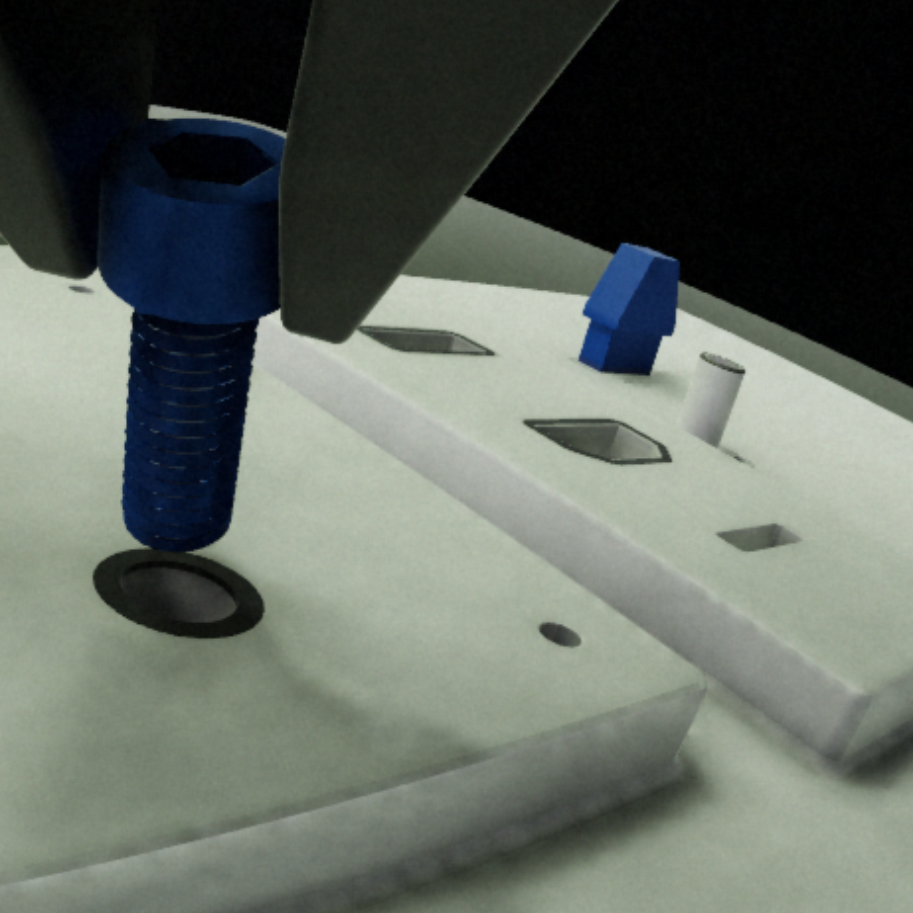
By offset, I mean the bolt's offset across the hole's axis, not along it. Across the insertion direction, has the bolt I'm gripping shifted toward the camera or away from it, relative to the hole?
It has shifted away from the camera.

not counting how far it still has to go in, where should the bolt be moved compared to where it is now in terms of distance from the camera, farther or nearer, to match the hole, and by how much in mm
nearer, 2.4 mm

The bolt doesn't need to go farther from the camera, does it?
No, it doesn't.

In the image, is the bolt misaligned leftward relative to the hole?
Yes

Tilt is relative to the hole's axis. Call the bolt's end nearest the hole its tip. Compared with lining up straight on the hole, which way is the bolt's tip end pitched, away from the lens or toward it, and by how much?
Away from the lens, 18°

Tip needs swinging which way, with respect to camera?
Toward the camera.

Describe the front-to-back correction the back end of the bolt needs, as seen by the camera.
Leaning away from the camera

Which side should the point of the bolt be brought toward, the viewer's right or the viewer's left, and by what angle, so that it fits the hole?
The viewer's left, 5°
